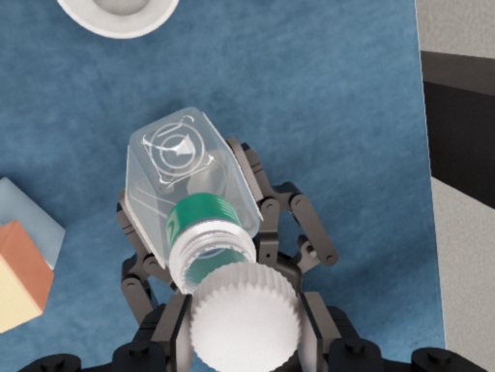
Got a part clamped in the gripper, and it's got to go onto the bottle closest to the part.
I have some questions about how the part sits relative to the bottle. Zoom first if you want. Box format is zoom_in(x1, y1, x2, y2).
zoom_in(160, 142, 390, 372)
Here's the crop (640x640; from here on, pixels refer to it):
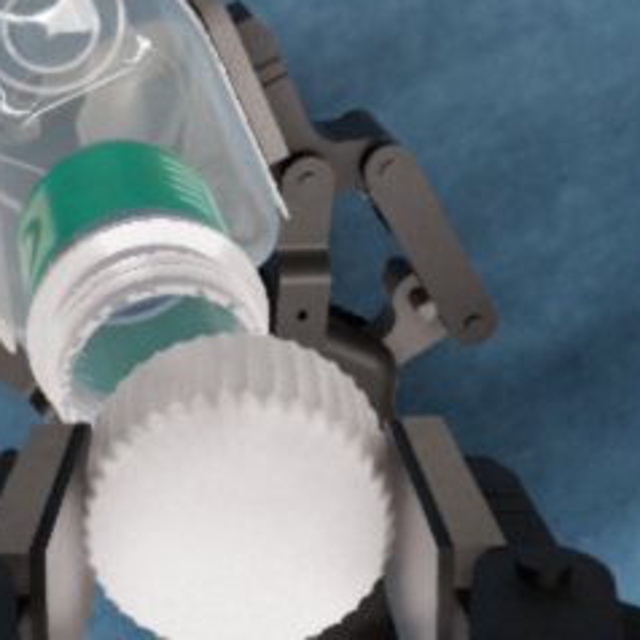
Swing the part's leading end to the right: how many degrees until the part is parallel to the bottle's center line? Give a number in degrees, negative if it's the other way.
-12
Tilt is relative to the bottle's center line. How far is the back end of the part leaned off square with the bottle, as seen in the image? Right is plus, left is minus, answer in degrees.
-12°
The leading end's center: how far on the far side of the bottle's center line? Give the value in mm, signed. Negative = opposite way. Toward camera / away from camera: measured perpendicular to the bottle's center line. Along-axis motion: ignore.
-2.2
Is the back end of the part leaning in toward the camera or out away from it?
toward
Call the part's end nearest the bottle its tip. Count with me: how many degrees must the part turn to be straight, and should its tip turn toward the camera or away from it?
4 degrees, toward the camera.
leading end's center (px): (236, 460)
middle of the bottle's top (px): (166, 380)
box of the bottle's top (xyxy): [60, 285, 268, 471]
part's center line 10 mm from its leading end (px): (237, 512)
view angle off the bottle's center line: 33°
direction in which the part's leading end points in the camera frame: [-0.01, -0.35, 0.94]
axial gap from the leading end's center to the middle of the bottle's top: 25.5 mm
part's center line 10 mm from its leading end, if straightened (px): (256, 511)
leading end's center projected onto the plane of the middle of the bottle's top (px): (195, 355)
